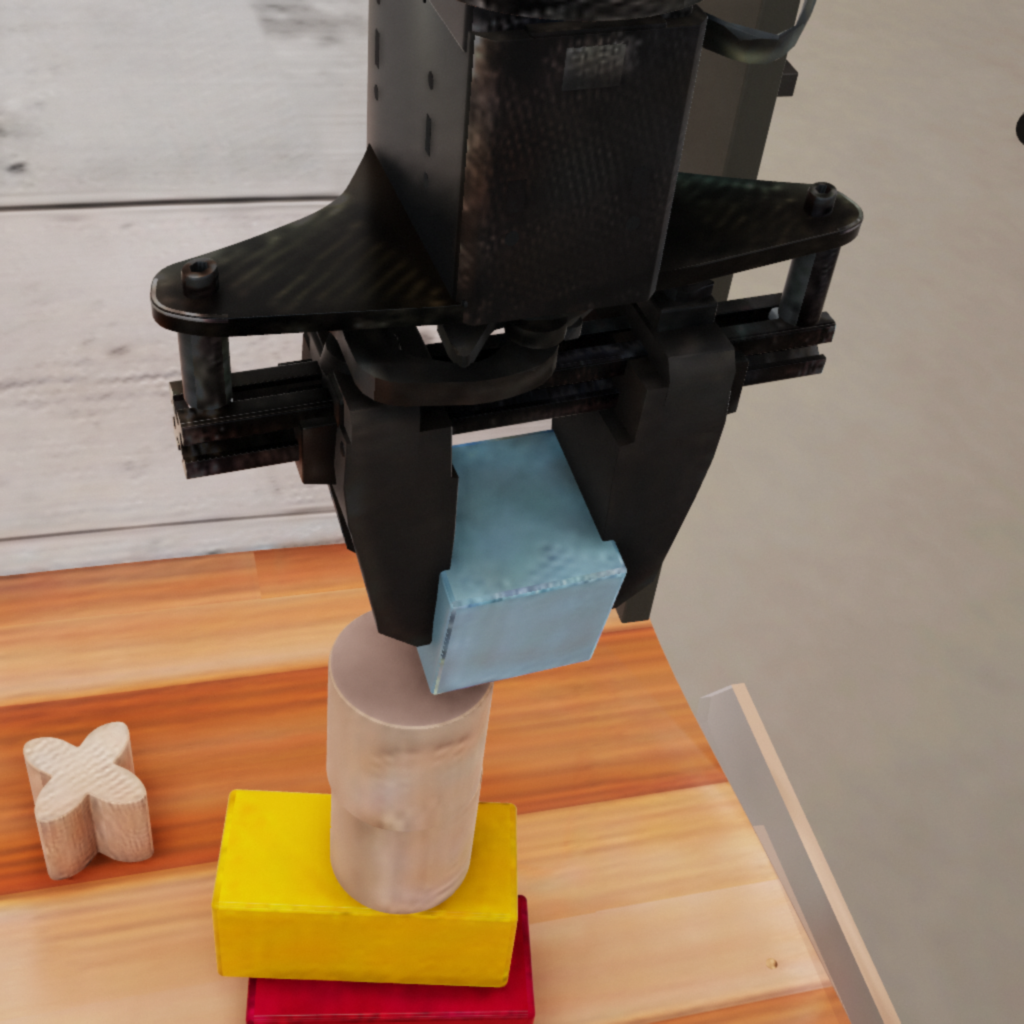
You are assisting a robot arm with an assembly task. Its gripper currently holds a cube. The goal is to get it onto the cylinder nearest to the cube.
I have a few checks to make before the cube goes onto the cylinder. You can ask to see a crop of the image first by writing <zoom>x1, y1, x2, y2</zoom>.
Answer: <zoom>190, 400, 720, 930</zoom>
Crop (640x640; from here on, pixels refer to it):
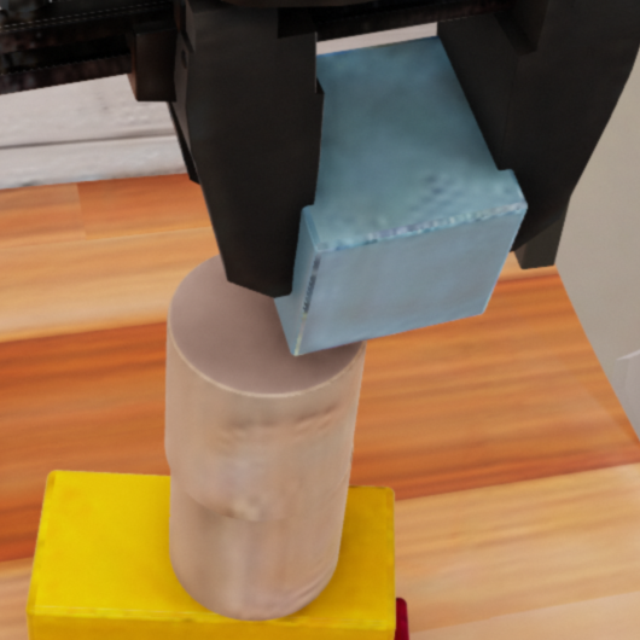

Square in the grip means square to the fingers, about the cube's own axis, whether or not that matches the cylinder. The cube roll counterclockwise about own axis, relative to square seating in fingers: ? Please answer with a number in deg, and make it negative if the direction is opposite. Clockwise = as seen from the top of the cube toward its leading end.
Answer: -1

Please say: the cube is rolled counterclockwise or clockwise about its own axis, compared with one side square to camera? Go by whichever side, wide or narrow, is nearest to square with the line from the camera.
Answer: Counterclockwise

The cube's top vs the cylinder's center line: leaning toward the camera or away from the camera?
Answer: Toward

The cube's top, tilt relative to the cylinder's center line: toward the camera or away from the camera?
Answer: Toward

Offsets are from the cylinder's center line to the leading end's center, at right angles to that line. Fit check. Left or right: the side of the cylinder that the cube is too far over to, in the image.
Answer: Right

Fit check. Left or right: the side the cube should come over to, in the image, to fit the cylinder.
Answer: Left

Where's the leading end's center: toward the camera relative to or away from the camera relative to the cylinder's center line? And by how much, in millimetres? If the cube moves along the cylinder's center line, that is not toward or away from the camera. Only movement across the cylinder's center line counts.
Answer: Away, 7.6 mm

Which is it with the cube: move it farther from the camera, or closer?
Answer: Move it closer to the camera, 7.6 mm.
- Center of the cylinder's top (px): (268, 316)
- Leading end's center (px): (358, 248)
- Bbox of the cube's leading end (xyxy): [235, 148, 486, 359]
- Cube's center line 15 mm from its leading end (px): (373, 190)
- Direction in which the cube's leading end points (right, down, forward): [-0.15, 0.59, 0.80]
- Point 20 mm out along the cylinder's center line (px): (276, 219)
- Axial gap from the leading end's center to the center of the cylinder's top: 8.0 mm
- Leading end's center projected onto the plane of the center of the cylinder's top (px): (353, 285)
